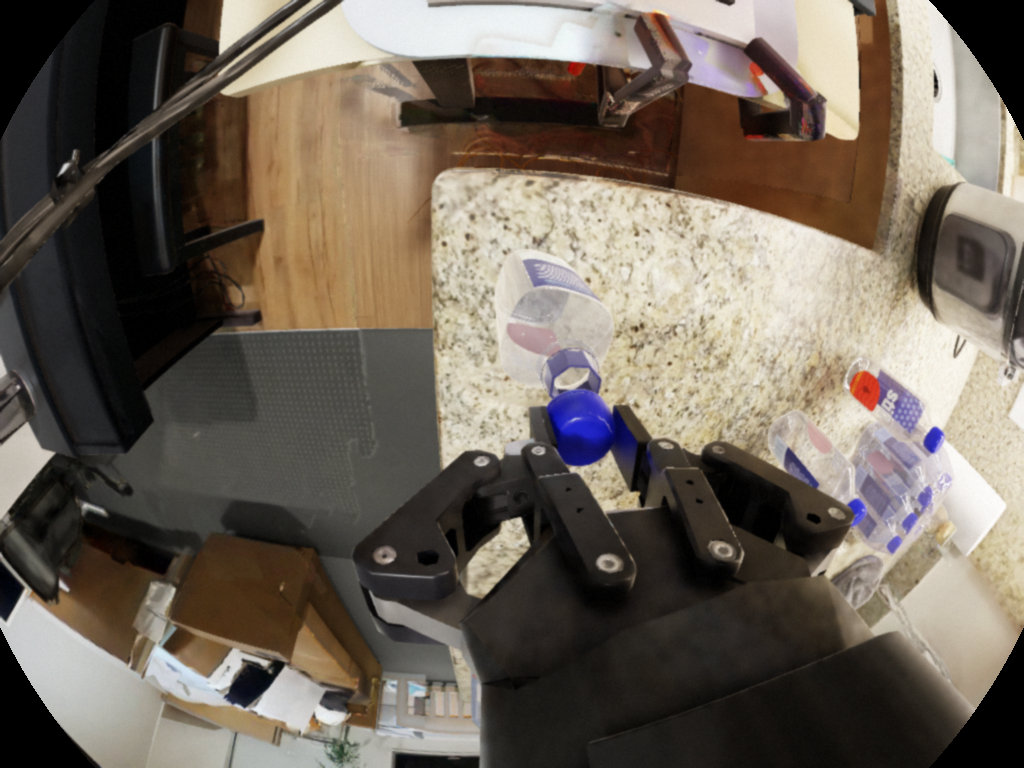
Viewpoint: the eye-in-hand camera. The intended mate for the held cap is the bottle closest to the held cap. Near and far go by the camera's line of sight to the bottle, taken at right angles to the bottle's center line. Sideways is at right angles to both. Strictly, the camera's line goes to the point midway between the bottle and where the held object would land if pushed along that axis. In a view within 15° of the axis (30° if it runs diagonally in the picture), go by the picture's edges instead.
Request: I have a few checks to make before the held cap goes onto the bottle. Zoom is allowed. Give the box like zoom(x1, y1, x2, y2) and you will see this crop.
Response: zoom(500, 320, 640, 460)
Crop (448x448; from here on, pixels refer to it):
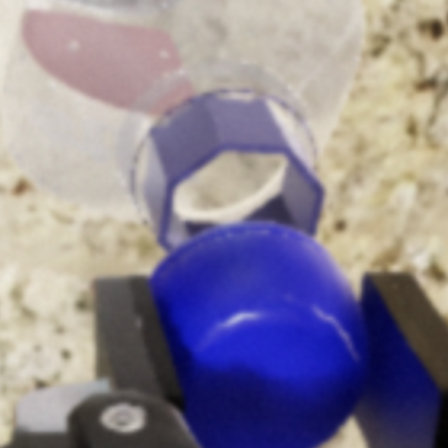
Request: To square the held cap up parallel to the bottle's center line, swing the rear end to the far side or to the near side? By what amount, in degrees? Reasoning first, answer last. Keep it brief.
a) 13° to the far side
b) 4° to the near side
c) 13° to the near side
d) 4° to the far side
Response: Leading end at [241, 310]
20 mm back along its center line: [264, 392]
If it were straight, that would be at [271, 398]
The difference has a component of 7.6 px to the near side
At about 5.67 px/mm, that's 7.6 / 5.67 = 1.3 mm
Its rear end leans asin(1.3 / 20) = 4° that way, so its leading end points to the far side
So: d
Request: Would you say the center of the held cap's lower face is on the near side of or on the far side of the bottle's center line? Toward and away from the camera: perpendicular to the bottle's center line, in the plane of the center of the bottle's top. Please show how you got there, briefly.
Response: Leading end at [241, 310], bottle at [242, 217]
Gap along the axis ≈ 14.2 mm
Pushed straight on, it lands at [222, 257]
Its miss has a component of 31.2 px to the far side
Scale that way ≈ 5.42 px/mm
Offset = 31.2 / 5.42 = 5.8 mm
So: Far side
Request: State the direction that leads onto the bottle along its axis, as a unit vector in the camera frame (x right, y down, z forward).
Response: [-0.07, -0.50, 0.86]
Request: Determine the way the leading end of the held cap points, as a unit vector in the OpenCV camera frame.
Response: [-0.02, -0.46, 0.89]
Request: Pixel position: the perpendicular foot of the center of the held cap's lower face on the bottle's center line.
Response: [262, 268]
